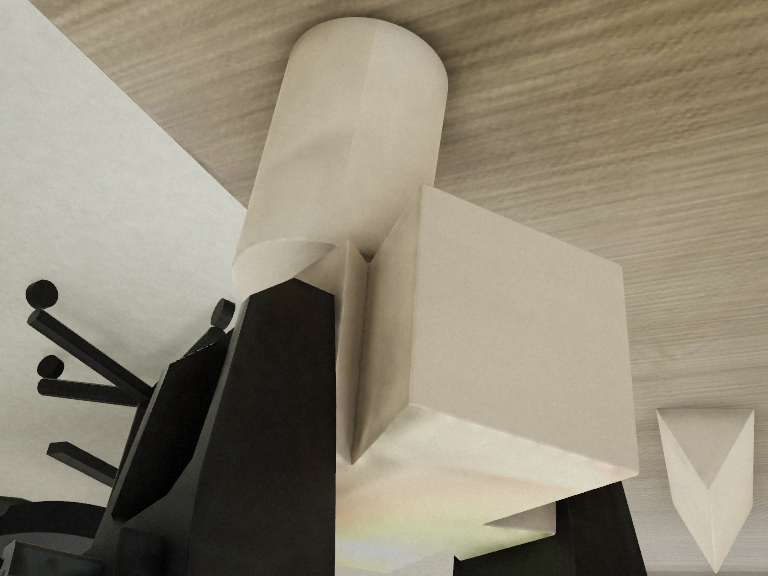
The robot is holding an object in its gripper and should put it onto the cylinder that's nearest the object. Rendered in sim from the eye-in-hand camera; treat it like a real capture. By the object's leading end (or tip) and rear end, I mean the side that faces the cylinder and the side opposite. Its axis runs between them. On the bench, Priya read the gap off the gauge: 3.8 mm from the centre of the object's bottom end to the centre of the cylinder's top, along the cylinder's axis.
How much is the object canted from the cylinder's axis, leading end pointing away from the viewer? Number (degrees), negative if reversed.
+1

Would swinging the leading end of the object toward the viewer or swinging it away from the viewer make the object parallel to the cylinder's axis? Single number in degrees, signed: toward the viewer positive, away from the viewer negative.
+1

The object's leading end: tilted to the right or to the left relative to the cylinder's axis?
Left
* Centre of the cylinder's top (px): x=322, y=293
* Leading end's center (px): x=412, y=324
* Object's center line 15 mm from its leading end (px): x=407, y=414
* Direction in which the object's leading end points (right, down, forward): [0.06, -0.85, 0.53]
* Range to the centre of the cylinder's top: 14.5 cm
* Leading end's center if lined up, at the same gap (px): x=318, y=314
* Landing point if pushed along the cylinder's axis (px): x=415, y=303
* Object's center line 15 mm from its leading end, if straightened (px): x=399, y=414
